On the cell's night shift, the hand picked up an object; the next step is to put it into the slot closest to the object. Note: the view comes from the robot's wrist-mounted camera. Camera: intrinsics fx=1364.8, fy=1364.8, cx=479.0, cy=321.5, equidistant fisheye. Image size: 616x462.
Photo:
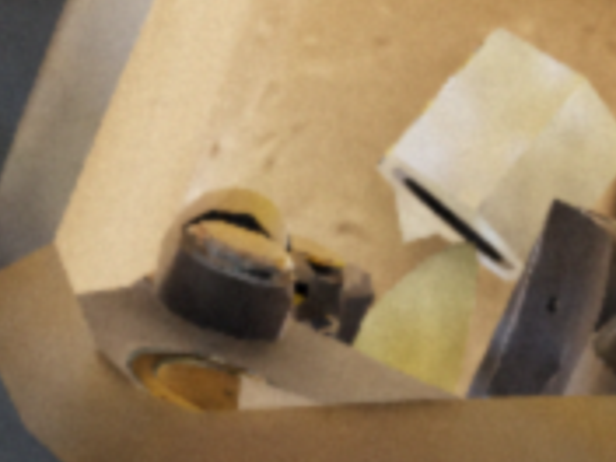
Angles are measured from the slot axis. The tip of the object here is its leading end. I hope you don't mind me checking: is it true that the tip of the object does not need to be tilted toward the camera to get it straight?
No

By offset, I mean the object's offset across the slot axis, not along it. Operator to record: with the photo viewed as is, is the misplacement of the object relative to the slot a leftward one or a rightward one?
Rightward

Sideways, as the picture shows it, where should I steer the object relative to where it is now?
Further left

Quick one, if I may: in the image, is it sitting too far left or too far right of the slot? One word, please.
right

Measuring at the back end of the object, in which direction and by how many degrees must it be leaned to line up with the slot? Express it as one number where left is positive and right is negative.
+9°
